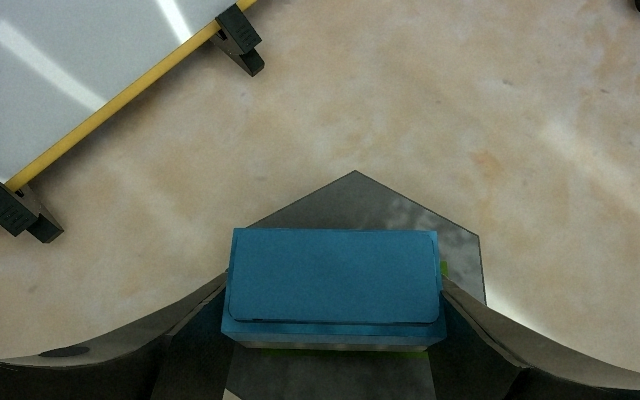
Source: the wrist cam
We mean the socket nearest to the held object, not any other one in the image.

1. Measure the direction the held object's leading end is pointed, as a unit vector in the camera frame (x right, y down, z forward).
[0.03, 0.44, 0.90]
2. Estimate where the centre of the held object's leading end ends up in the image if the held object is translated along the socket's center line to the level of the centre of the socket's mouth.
(333, 306)
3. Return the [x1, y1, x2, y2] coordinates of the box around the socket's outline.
[272, 264, 443, 352]
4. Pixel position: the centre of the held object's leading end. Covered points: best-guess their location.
(333, 305)
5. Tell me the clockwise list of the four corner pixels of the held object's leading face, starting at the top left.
(254, 263), (415, 266), (421, 352), (245, 347)
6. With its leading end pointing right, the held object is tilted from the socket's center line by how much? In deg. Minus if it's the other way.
0
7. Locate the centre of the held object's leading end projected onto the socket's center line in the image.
(357, 305)
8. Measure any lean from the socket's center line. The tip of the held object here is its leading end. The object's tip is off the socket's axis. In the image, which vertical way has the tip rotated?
Down
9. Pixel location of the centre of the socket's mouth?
(356, 306)
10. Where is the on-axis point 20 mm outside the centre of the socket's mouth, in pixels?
(360, 301)
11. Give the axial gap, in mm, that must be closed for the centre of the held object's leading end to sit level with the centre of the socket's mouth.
Hard to tell when looking along the axis: roughly 0 to 16 mm. A look from the side would settle it.
